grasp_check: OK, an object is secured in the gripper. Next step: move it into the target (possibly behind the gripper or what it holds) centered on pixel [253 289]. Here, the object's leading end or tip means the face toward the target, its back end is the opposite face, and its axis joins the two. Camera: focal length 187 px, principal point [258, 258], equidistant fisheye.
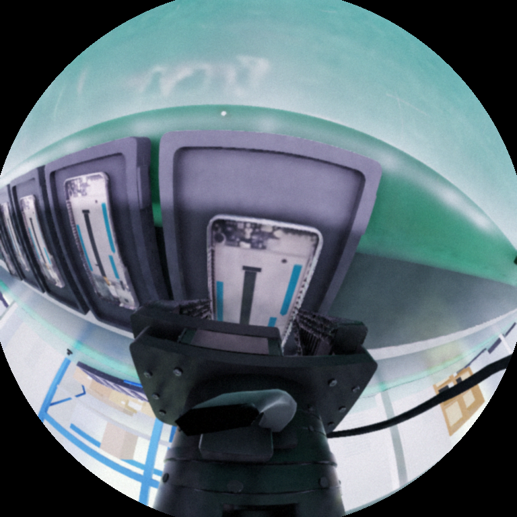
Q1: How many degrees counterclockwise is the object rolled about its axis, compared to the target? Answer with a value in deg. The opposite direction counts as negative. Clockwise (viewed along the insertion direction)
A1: -1

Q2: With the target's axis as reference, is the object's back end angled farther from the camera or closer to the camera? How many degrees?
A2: 0 deg

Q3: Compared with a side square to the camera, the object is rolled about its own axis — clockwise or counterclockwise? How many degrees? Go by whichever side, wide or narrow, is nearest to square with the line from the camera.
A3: 3 deg clockwise

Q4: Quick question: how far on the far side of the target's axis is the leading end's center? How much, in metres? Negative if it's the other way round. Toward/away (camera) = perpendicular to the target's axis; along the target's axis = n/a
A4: +0.0125

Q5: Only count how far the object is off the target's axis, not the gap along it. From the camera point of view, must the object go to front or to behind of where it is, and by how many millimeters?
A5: To front, 12.5 mm
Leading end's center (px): [253, 308]
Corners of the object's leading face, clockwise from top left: [210, 211], [323, 227], [276, 355], [214, 348]
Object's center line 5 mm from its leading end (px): [253, 312]
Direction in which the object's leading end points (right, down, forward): [0.04, -0.53, 0.85]
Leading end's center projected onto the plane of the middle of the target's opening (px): [254, 300]
